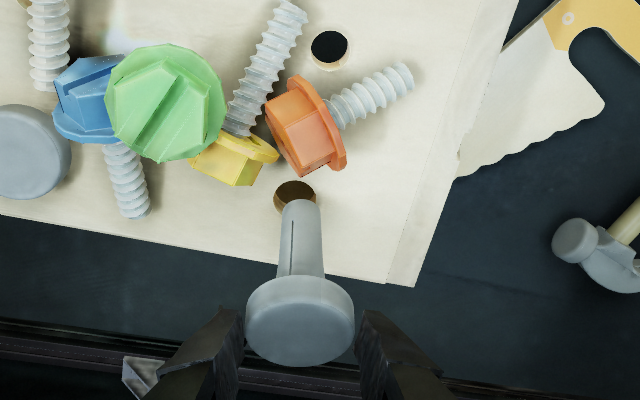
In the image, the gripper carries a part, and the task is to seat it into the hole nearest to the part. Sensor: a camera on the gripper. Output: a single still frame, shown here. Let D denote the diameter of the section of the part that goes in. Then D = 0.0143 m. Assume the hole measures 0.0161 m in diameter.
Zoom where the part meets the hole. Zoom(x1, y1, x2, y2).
zoom(220, 110, 410, 300)
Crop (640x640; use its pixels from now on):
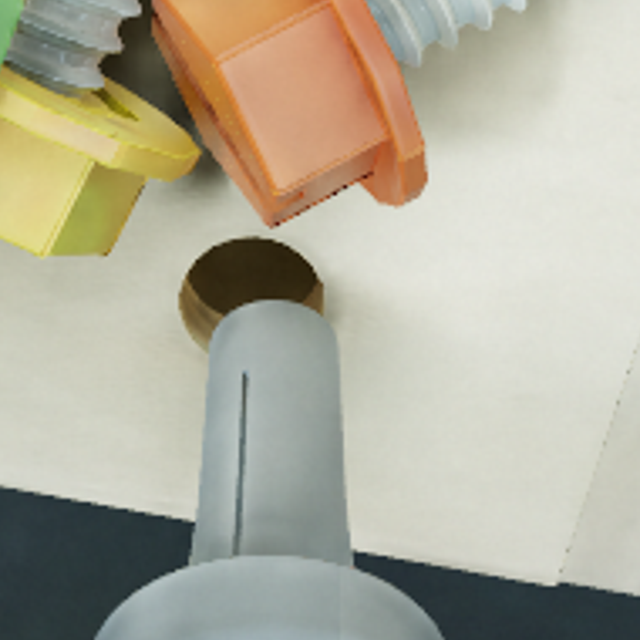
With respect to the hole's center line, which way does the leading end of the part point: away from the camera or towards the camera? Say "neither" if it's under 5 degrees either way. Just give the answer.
Towards
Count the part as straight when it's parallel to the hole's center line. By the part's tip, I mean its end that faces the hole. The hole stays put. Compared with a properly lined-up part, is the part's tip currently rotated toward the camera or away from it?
The tip is rotated 13.9° toward the camera.
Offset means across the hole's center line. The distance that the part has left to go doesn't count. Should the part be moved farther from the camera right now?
No
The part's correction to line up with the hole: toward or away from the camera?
Toward
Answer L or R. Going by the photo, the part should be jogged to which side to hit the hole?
L
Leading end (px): (274, 347)
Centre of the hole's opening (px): (252, 303)
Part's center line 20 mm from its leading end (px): (272, 478)
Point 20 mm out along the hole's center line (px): (250, 388)
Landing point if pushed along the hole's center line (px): (274, 316)
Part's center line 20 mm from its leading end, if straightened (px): (274, 439)
